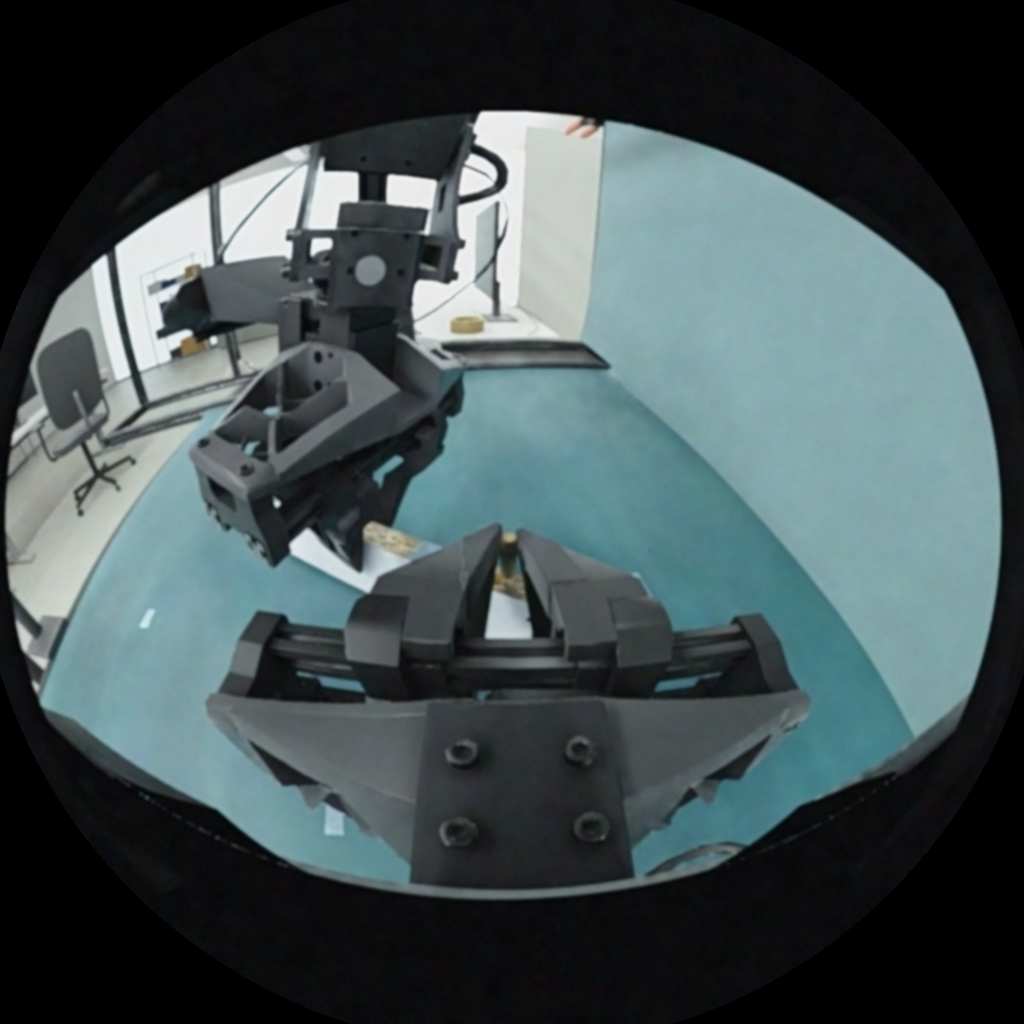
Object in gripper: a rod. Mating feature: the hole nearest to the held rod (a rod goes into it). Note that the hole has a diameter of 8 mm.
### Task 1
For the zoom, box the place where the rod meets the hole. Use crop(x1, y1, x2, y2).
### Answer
crop(460, 500, 560, 600)
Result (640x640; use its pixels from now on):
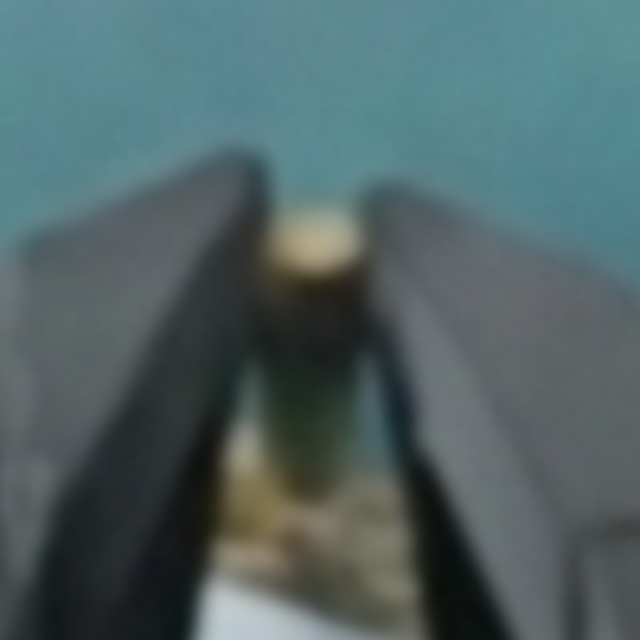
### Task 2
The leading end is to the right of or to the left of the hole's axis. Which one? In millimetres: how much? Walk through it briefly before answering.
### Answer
Leading end at [307, 478], hole at [241, 508]
Gap along the axis ≈ 5.9 mm
Pushed straight in, it lands at [304, 527]
Its miss has a component of 64.3 px right
Scale that way ≈ 13.1 px/mm
Offset = 64.3 / 13.1 = 4.9 mm
Answer: right, 4.9 mm
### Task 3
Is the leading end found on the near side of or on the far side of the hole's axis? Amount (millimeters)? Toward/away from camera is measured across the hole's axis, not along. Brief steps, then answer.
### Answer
Leading end at [307, 478], hole at [241, 508]
Gap along the axis ≈ 5.9 mm
Pushed straight in, it lands at [304, 527]
Its miss has a component of 17.0 px to the near side
Scale that way ≈ 10.04 px/mm
Offset = 17.0 / 10.04 = 1.7 mm
Answer: near side, 1.7 mm
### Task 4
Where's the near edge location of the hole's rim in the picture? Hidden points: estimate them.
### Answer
[239, 549]
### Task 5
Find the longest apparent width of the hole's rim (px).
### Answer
105 px
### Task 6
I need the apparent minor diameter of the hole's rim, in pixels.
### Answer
80 px
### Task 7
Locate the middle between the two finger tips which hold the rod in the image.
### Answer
[313, 222]
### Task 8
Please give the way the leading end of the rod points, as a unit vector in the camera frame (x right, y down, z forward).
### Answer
[-0.02, 0.77, 0.64]
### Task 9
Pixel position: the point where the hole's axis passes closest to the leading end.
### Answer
[242, 458]
